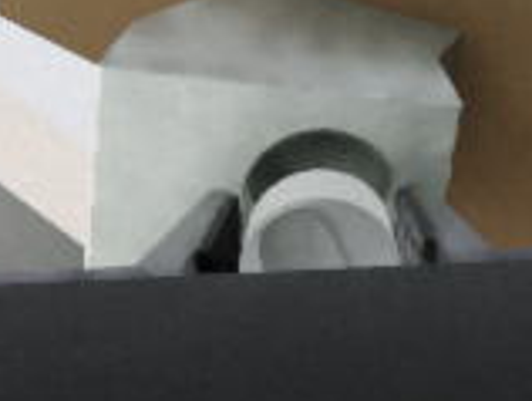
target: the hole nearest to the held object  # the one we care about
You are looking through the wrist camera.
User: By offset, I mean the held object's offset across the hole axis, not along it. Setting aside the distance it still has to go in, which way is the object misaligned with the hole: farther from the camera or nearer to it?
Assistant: Farther
